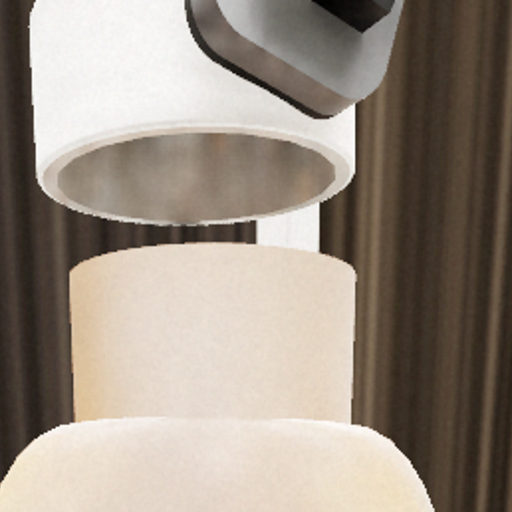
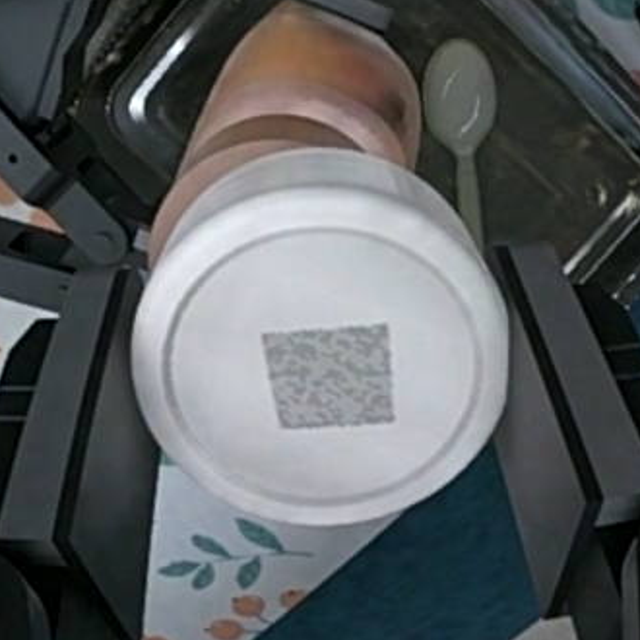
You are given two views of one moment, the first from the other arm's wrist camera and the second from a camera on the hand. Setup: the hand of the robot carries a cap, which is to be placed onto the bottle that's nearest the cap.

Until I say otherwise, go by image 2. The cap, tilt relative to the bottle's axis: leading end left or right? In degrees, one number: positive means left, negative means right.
0
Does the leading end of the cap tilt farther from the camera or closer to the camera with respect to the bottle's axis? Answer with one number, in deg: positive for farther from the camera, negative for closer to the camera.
1
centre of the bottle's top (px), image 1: [211, 280]
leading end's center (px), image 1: [196, 183]
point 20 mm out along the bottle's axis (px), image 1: [211, 102]
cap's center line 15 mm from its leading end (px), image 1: [192, 49]
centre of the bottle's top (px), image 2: [277, 269]
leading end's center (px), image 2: [320, 309]
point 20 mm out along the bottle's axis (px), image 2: [272, 335]
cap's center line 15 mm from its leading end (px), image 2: [322, 367]
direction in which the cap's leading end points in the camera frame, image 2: [-0.13, -0.33, 0.94]
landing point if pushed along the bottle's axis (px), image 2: [318, 270]
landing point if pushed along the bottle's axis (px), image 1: [197, 289]
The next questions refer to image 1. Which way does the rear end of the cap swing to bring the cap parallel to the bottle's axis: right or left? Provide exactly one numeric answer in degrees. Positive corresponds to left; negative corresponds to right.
-1
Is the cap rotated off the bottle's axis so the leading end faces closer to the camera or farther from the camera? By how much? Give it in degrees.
farther, 1°
